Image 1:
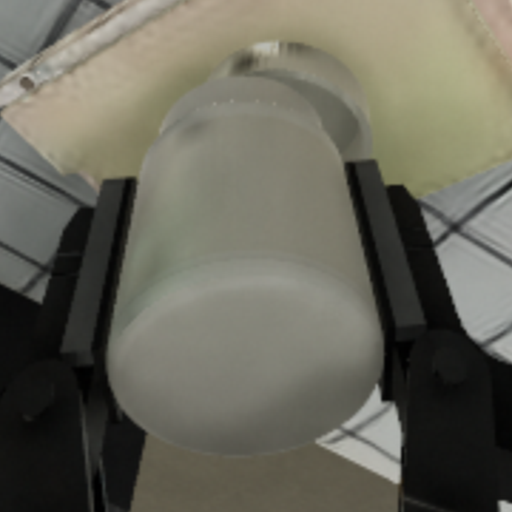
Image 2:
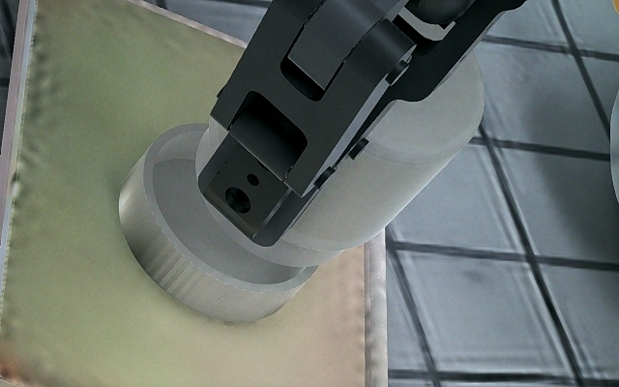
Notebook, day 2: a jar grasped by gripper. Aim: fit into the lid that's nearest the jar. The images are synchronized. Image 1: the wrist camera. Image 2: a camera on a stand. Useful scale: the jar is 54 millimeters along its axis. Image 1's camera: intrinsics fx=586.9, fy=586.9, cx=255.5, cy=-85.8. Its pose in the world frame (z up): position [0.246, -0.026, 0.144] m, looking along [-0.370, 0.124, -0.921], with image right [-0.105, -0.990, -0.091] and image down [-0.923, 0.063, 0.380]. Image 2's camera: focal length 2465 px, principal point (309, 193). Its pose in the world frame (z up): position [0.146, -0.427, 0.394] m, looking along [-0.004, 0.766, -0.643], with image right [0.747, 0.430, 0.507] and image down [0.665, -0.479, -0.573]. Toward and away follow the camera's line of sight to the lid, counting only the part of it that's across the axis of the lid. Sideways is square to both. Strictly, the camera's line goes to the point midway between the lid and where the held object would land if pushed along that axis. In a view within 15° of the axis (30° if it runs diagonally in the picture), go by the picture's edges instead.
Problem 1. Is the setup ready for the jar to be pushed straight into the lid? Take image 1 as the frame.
No. Swing the jar's tail end 7° left and 2° away from the camera, pivoting on its leading end. Shift the jar 10.1 mm right and 2.5 mm away from the camera. Then guide it straight in.
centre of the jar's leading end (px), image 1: (241, 144)
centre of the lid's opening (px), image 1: (281, 143)
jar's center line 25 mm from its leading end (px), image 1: (243, 229)
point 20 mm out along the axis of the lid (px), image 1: (277, 207)
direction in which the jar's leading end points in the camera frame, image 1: [-0.04, -0.35, 0.93]
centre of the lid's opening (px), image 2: (235, 206)
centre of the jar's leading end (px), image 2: (278, 186)
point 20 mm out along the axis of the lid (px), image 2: (279, 154)
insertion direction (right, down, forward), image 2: [-0.51, 0.57, 0.64]
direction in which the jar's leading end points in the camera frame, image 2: [-0.46, 0.50, 0.74]
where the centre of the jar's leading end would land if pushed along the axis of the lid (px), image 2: (268, 198)
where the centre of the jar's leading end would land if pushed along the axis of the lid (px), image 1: (243, 131)
